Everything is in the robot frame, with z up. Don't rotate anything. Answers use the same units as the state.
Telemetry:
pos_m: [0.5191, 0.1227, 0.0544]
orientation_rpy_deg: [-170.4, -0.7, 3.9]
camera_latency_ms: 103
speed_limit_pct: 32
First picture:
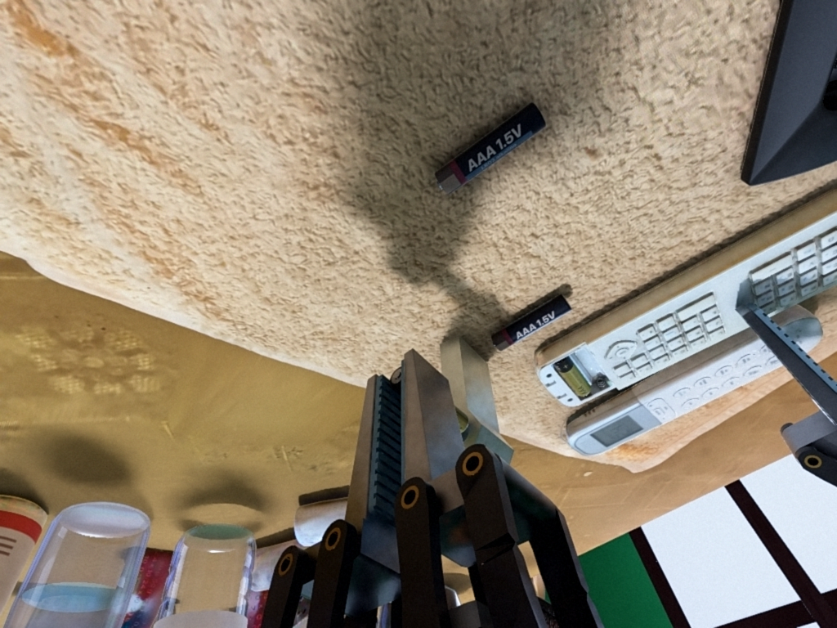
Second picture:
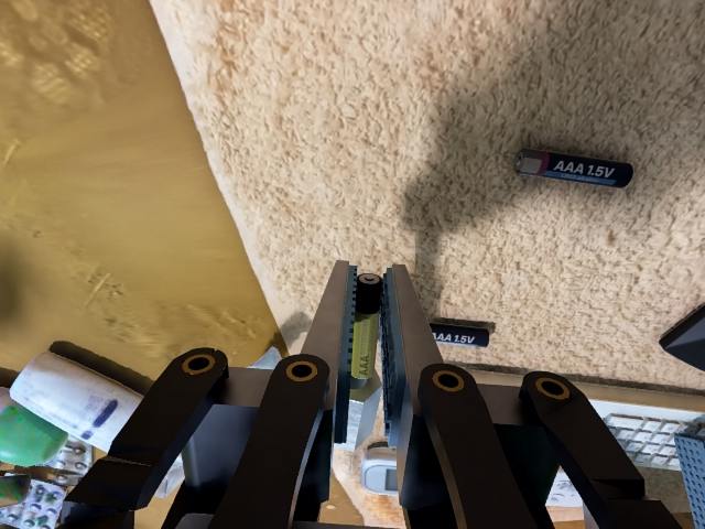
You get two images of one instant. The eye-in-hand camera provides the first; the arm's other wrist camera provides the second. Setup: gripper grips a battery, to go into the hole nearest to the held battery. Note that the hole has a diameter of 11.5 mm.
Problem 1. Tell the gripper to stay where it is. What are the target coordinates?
[0.5191, 0.1227, 0.0544]
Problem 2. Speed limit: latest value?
32%
